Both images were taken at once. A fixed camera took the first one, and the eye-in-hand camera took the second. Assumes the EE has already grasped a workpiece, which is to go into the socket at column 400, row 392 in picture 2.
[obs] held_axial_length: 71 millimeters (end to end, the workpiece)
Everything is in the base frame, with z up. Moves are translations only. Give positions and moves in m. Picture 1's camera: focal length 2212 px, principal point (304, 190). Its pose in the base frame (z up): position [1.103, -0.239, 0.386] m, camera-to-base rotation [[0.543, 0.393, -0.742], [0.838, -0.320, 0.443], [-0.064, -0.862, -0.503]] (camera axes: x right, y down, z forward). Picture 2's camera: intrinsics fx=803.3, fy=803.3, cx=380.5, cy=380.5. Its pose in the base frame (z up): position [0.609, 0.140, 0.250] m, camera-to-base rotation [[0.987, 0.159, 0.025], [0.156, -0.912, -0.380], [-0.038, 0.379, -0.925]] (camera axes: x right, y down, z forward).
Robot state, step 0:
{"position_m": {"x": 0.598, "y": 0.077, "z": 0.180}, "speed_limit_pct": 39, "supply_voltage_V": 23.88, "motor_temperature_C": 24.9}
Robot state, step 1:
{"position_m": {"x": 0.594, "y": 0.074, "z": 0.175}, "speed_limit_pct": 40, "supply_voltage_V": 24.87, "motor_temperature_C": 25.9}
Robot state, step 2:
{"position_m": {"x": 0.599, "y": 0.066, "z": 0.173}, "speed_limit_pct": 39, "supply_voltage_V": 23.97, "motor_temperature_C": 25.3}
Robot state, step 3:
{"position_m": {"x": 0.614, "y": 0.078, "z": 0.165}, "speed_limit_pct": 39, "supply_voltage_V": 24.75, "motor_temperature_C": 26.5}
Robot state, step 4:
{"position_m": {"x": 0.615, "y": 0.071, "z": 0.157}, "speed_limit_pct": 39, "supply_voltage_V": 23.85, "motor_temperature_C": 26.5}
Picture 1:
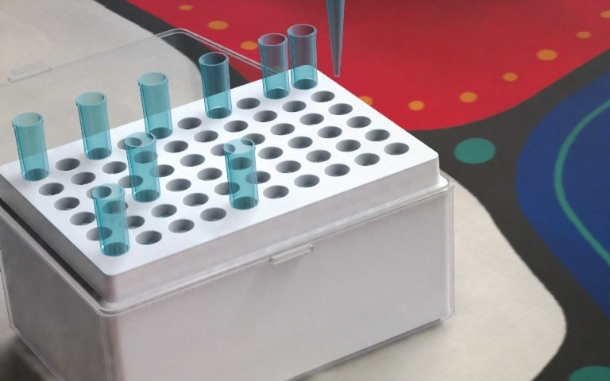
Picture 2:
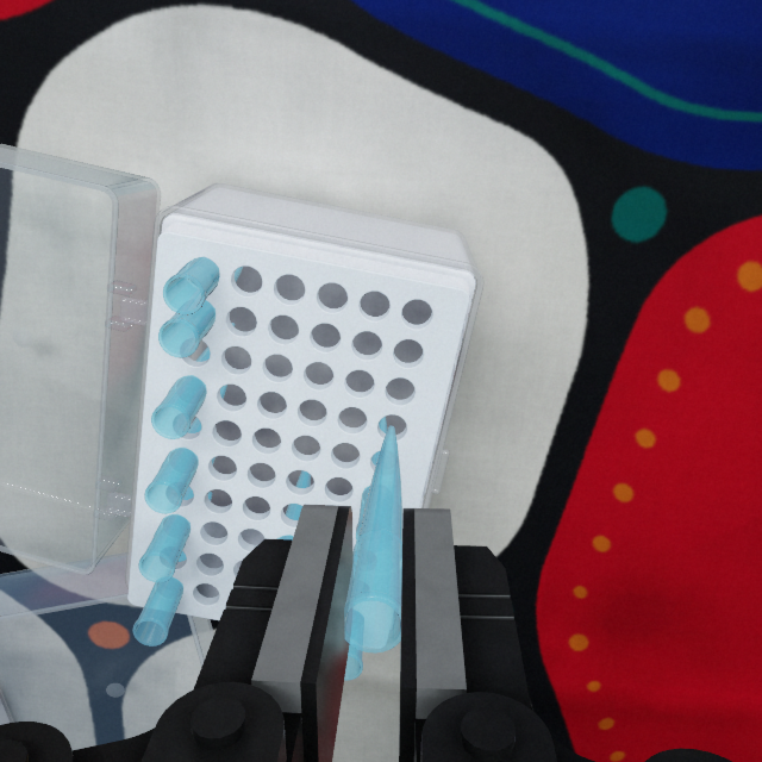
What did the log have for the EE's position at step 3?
{"x": 0.614, "y": 0.078, "z": 0.165}
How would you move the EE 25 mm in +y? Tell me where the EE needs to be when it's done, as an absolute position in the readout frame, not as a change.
{"x": 0.615, "y": 0.096, "z": 0.157}
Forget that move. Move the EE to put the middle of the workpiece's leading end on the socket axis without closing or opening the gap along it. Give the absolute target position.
{"x": 0.617, "y": 0.068, "z": 0.157}
